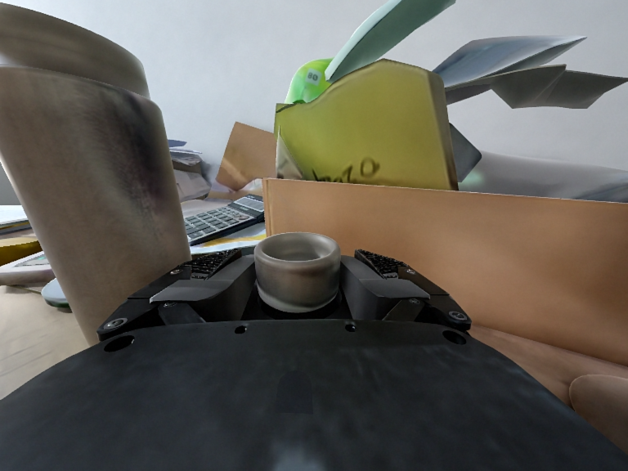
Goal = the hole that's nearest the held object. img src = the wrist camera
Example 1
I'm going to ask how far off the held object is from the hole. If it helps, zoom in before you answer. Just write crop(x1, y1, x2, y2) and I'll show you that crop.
crop(200, 230, 380, 410)
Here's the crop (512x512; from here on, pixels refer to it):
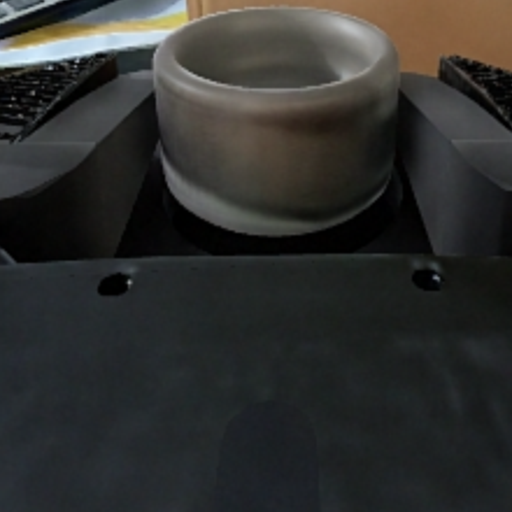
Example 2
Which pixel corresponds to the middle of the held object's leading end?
(280, 163)
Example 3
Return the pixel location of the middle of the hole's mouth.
(284, 178)
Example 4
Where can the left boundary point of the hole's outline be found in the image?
(164, 182)
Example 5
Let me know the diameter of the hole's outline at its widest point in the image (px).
238 px
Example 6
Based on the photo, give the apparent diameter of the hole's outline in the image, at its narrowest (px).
147 px
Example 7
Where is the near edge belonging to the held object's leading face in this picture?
(280, 241)
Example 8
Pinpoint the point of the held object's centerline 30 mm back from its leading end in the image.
(279, 64)
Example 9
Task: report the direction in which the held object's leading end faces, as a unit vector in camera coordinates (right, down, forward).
[-0.02, 0.94, 0.33]
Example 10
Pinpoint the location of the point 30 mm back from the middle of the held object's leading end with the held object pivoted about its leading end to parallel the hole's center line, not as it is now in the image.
(279, 63)
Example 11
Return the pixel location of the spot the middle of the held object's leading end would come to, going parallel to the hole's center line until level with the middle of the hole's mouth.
(280, 168)
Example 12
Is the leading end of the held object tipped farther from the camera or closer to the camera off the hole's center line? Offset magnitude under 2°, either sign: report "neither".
neither
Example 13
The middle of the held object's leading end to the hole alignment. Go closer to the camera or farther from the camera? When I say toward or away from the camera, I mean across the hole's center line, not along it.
closer
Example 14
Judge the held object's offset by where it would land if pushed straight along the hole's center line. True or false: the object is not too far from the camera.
False
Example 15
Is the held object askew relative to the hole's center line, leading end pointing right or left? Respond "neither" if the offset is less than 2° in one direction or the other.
neither
